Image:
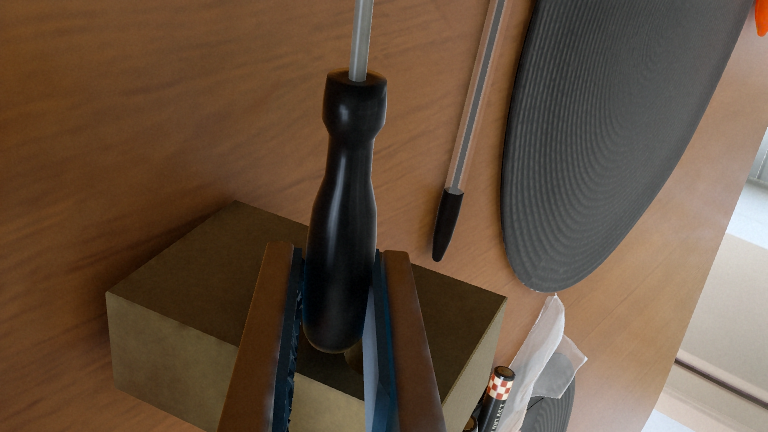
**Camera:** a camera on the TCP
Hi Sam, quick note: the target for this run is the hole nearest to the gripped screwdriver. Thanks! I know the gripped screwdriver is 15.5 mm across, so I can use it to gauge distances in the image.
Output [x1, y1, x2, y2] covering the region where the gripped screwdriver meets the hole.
[210, 130, 500, 420]
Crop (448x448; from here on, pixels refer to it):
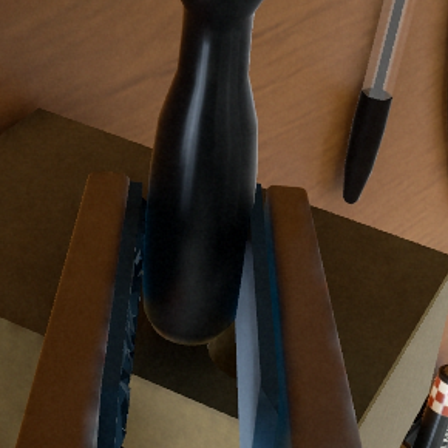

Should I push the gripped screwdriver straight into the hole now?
Not yet. Shift the gripped screwdriver 11 mm right. Then guide it straight in.

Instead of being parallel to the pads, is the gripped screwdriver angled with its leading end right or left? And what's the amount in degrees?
1° right
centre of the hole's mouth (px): (260, 348)
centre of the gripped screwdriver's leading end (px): (189, 325)
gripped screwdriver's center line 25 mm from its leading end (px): (201, 190)
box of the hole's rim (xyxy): [208, 314, 311, 385]
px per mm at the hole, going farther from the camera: 4.3
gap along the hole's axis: 3 mm
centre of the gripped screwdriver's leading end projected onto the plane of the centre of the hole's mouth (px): (187, 339)
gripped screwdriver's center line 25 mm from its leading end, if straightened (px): (201, 191)
